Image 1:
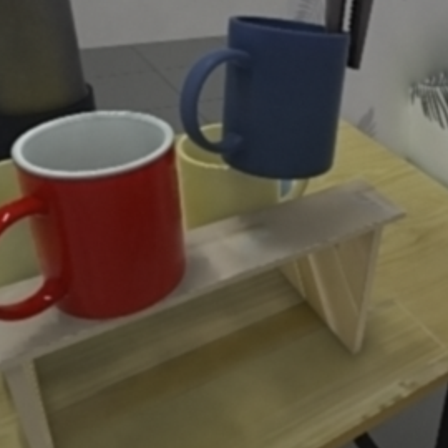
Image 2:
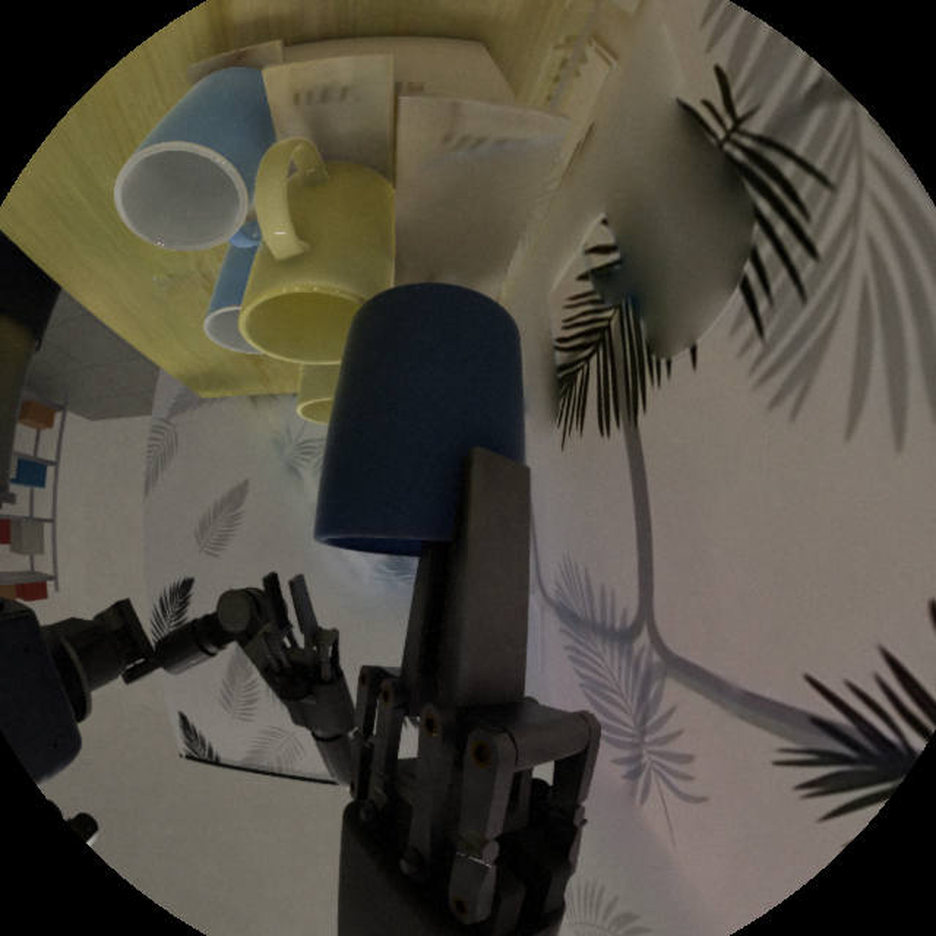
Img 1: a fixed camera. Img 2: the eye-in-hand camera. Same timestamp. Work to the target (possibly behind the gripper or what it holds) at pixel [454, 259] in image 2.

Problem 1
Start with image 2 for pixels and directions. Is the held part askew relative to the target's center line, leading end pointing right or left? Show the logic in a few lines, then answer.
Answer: Leading end at [434, 339]
50 mm back along its center line: [426, 436]
If it were straight, that would be at [436, 442]
The difference has a component of 8.7 px left
At about 2.38 px/mm, that's 8.7 / 2.38 = 3.7 mm
Its back end leans asin(3.7 / 50) = 4° that way, so its leading end points right
=> Right
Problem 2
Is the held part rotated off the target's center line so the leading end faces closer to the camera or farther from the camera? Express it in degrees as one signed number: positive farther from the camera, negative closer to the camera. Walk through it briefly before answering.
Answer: If it were straight, the held part would be seen about 61° from end-on
It's seen about 52° from end-on
Its back end leans 61 - 52 = 9° closer to the camera, so its leading end points farther from the camera
=> +9
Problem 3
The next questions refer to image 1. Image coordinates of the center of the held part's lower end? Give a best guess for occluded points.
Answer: [277, 161]
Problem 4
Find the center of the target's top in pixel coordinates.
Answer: [284, 226]
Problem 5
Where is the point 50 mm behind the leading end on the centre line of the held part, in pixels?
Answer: [284, 92]
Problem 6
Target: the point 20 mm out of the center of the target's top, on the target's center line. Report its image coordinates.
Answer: [284, 203]
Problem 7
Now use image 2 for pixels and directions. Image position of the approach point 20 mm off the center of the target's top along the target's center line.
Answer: [454, 288]
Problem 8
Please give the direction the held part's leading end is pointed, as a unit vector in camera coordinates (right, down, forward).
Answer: [0.03, -0.95, 0.31]
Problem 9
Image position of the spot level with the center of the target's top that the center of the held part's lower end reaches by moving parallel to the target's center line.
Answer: [434, 258]
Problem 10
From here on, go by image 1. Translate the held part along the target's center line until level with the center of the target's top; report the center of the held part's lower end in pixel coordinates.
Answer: [277, 219]
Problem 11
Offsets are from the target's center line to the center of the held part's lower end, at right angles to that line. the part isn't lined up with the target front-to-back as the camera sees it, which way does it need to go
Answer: forward, toward the camera
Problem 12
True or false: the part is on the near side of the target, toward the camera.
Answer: False
